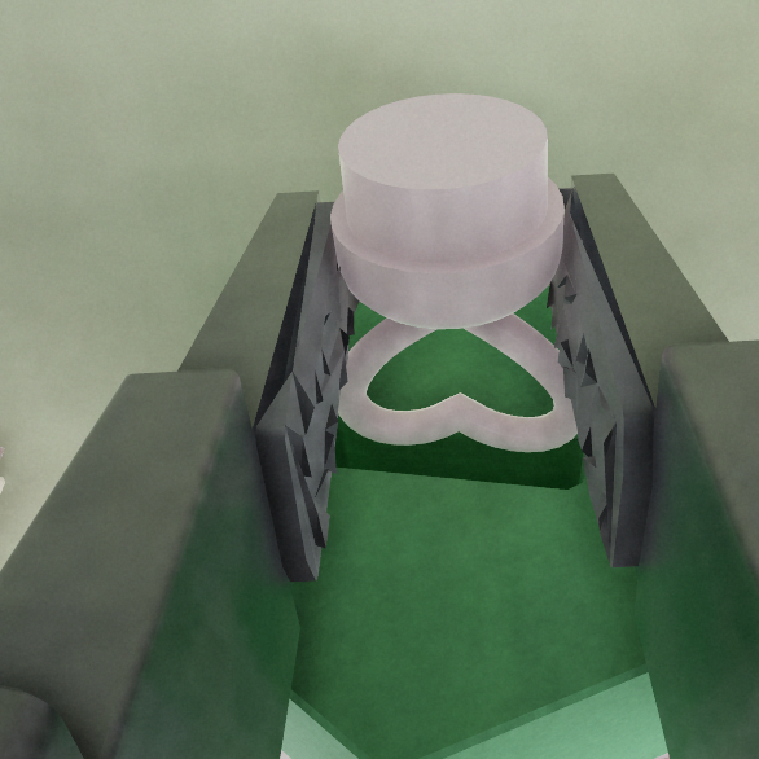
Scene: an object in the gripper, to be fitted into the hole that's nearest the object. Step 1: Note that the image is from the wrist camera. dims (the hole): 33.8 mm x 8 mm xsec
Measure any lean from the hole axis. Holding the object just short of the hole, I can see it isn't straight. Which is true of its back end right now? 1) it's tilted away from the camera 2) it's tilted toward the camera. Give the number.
1
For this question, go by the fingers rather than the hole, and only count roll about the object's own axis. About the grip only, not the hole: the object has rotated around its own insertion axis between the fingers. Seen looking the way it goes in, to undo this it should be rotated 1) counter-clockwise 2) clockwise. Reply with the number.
1
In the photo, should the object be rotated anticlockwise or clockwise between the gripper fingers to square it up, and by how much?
It should be rotated 9° anticlockwise between the fingers.
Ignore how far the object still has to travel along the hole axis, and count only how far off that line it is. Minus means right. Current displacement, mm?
-2 mm
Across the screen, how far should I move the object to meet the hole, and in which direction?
2 mm to the left
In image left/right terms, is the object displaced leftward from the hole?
No
